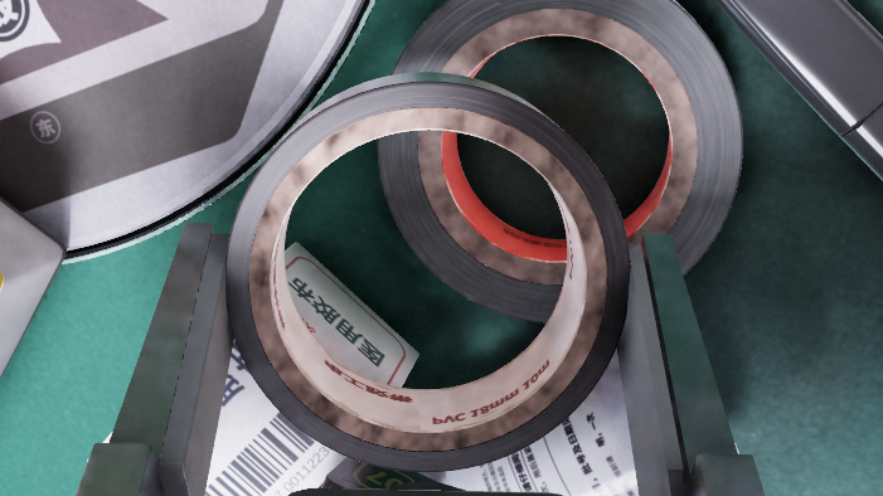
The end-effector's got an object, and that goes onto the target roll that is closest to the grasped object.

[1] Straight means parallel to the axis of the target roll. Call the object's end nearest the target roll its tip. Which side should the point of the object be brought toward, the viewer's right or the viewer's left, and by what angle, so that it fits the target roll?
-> The viewer's right, 12.3°
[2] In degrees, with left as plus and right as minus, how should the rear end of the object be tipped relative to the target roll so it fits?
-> +12.3°
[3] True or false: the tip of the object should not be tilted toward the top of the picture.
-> False
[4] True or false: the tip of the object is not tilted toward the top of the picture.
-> True
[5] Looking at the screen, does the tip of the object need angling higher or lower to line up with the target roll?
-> Higher
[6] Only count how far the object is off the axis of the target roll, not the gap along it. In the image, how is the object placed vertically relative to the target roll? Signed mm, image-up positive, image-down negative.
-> -14.4 mm
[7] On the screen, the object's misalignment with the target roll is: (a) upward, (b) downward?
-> (b) downward
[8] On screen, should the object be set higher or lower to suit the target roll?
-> higher
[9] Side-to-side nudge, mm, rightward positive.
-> 19.0 mm
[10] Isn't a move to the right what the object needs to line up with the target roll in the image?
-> Yes
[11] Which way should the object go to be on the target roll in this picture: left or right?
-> right
